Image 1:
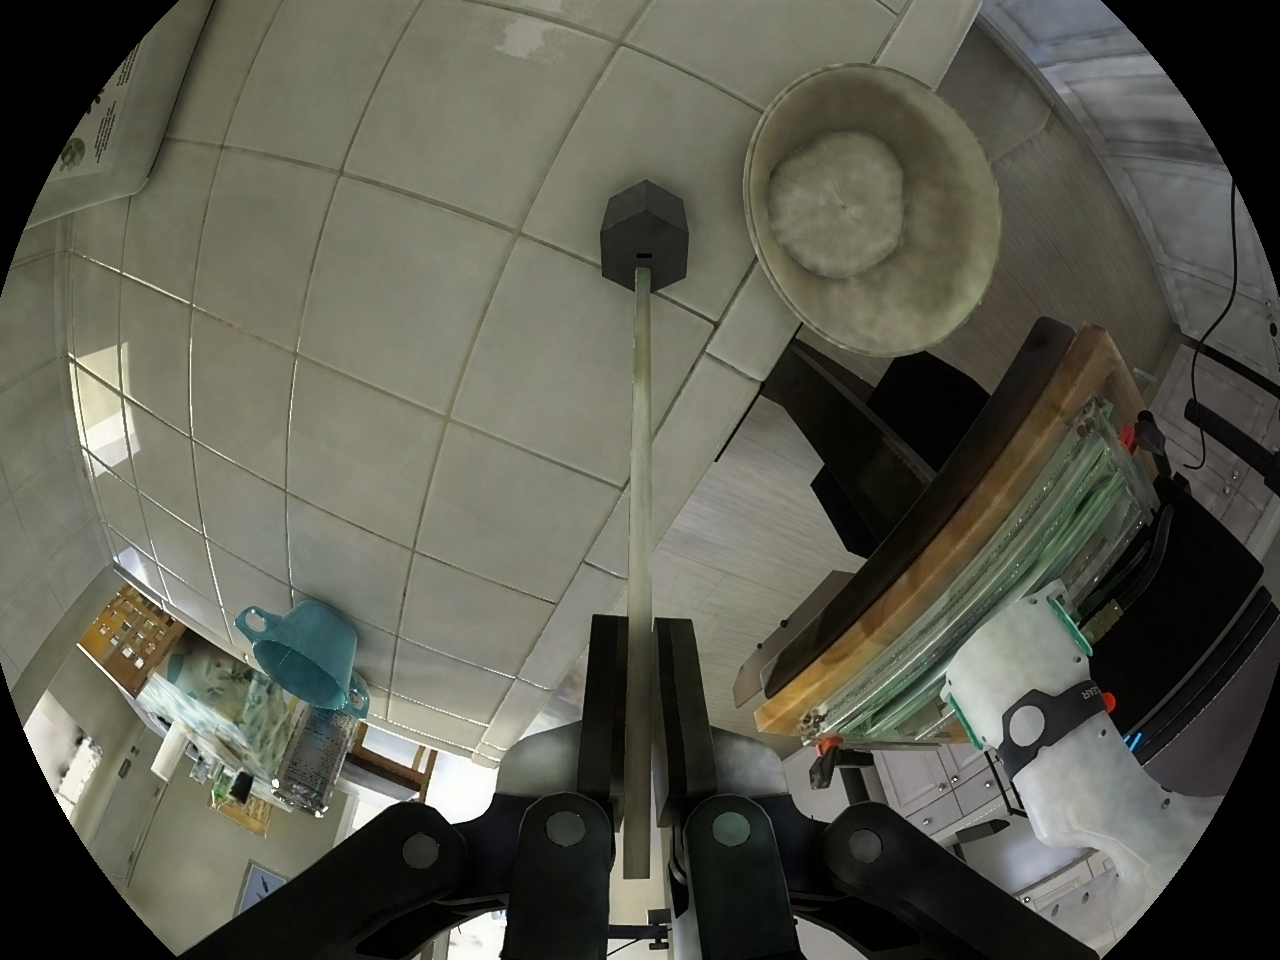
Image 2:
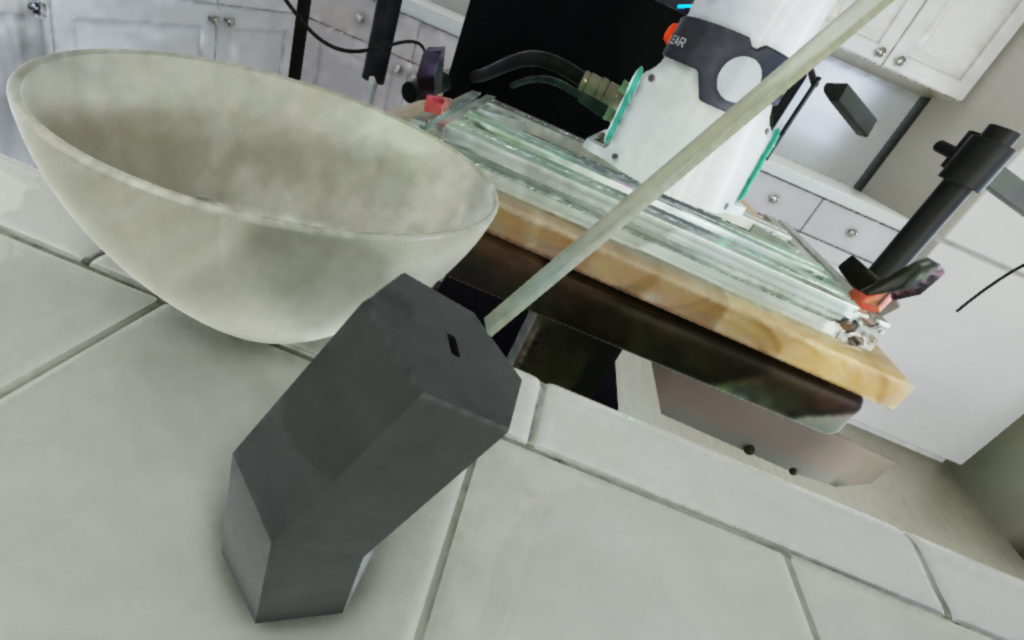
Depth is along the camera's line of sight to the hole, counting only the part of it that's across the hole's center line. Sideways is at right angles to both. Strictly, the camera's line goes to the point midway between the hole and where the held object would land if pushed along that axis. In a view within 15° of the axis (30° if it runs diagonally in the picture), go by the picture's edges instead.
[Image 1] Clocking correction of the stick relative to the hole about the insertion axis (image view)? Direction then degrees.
CCW 8 deg
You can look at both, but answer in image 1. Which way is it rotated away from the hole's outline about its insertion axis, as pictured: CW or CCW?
CW
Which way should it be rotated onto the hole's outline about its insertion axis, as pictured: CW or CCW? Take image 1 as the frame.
CCW
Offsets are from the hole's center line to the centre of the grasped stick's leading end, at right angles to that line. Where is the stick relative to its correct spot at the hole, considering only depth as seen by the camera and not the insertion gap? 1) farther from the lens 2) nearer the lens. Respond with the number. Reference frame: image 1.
1
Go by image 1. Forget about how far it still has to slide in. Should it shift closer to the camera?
Yes
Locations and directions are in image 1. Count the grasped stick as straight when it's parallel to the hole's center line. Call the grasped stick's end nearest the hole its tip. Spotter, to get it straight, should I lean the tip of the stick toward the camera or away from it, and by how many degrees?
Away from the camera, 6°
